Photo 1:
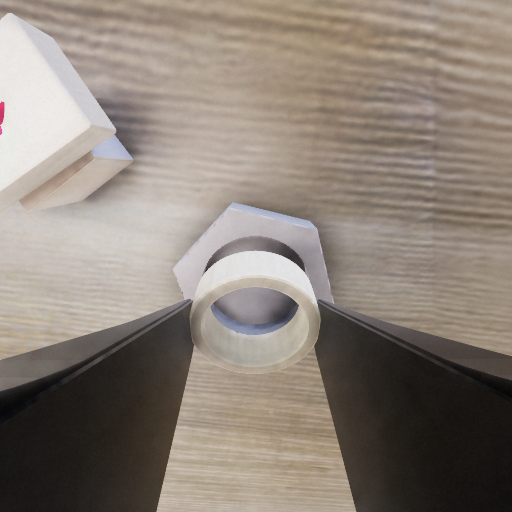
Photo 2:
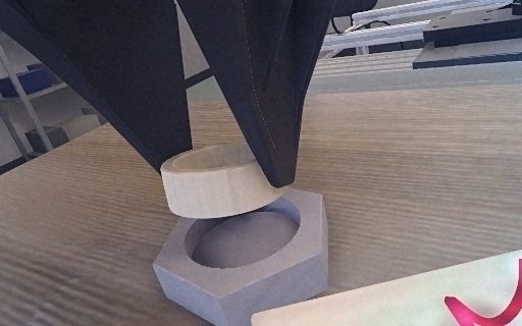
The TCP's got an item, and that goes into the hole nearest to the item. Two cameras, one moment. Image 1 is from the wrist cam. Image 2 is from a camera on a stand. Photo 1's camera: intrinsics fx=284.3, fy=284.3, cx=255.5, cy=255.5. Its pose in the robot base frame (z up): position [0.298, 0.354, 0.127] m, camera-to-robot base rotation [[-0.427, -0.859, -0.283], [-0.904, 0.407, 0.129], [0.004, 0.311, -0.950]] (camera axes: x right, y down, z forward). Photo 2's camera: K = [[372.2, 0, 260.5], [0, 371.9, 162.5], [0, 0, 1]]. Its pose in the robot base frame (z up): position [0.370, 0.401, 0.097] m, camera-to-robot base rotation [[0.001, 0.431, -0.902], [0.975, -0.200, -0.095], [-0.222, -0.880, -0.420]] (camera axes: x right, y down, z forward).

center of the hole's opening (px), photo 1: (255, 288)
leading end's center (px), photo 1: (254, 301)
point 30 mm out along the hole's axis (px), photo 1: (255, 327)
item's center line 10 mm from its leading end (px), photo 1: (254, 320)
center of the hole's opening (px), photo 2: (241, 226)
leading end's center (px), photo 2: (228, 193)
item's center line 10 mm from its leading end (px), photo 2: (223, 167)
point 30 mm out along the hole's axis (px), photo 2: (220, 157)
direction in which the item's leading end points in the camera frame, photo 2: [0.15, 0.95, 0.26]
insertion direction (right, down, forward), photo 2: [0.22, 0.88, 0.42]
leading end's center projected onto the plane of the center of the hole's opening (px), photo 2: (239, 230)
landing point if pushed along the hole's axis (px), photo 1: (254, 283)
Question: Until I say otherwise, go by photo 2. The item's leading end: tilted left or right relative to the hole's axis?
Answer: left
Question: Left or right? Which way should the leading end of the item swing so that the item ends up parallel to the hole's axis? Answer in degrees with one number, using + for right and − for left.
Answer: 6
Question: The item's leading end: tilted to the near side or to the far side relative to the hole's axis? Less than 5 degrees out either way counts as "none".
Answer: near side
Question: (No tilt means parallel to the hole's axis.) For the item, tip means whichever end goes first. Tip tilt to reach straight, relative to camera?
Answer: 9° away from the camera.
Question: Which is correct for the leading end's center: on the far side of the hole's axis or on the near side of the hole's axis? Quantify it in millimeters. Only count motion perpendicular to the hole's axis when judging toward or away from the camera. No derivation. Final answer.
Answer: near side, 2.0 mm
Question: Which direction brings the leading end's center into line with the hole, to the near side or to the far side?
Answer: far side
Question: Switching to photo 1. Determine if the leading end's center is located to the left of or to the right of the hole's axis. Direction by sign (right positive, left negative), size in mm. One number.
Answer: -0.3
